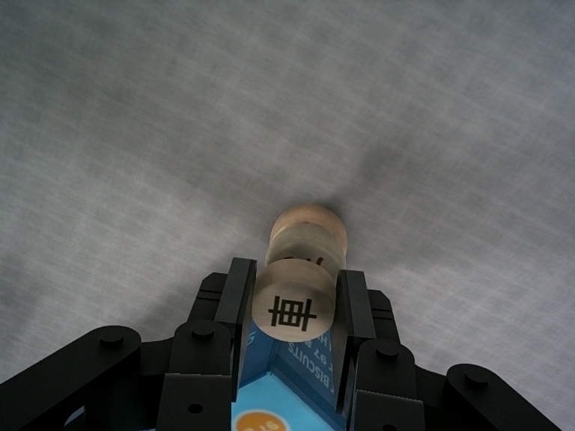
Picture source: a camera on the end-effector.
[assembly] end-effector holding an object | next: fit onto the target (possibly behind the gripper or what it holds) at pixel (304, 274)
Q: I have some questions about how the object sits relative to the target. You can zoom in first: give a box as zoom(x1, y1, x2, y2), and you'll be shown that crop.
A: zoom(220, 160, 410, 350)
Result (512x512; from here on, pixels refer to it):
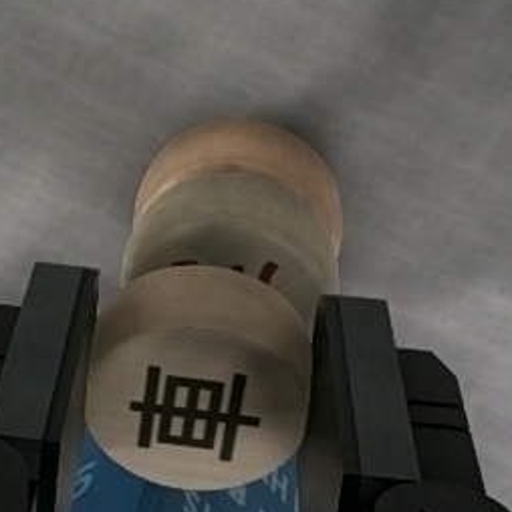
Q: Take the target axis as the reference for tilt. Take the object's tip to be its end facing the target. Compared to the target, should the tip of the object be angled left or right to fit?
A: Right.
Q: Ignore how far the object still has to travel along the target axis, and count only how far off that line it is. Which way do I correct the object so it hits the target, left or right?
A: right
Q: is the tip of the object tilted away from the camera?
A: no
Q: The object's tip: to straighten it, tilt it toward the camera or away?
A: Away, by 2°.
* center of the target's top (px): [225, 308]
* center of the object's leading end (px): [201, 346]
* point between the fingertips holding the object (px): [199, 391]
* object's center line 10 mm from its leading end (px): [195, 410]
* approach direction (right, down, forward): [0.11, -0.54, 0.83]
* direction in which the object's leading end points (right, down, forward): [0.07, -0.58, 0.81]
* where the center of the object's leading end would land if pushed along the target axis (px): [207, 303]
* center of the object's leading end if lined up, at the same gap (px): [219, 351]
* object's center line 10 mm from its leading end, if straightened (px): [191, 407]
